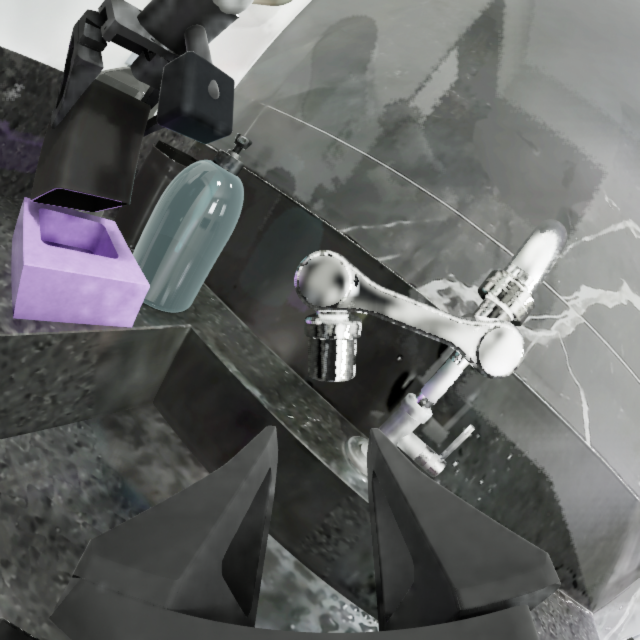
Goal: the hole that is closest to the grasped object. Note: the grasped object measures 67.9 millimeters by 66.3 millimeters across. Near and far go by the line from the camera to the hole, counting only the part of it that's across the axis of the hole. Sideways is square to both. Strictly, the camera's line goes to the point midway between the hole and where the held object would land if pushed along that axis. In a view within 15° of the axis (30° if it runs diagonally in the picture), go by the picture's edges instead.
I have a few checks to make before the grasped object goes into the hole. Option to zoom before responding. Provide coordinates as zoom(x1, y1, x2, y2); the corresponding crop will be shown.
zoom(0, 60, 220, 280)
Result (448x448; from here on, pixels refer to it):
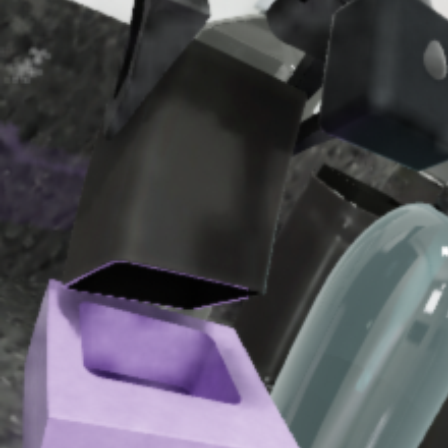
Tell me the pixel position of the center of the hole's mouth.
(156, 350)
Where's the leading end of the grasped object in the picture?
(158, 288)
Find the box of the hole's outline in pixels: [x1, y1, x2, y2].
[78, 299, 245, 407]
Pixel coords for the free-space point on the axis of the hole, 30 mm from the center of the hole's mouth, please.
(183, 283)
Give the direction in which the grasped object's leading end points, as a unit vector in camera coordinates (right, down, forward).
[-0.09, 0.99, 0.10]
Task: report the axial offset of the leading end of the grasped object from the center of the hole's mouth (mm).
25.2
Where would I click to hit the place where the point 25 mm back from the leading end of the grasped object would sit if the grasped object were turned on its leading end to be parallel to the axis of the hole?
(184, 229)
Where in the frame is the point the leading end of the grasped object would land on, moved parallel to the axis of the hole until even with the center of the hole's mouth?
(136, 346)
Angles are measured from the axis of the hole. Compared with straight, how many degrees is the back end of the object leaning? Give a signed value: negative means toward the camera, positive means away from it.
+29°
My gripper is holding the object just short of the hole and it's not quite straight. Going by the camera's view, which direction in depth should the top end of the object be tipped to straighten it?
Toward the camera
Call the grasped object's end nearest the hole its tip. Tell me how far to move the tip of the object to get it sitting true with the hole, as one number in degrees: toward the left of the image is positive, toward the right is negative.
15°
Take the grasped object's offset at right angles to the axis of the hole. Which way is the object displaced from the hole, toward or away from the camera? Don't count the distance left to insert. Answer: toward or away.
toward
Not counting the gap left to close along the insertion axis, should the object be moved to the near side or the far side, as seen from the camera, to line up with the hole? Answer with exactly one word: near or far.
far
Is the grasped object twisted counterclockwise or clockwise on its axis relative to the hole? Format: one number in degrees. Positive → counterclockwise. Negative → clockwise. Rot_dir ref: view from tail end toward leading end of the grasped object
10
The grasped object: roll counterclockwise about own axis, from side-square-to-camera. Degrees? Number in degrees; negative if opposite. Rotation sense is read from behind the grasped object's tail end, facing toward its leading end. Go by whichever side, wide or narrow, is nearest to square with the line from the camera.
25
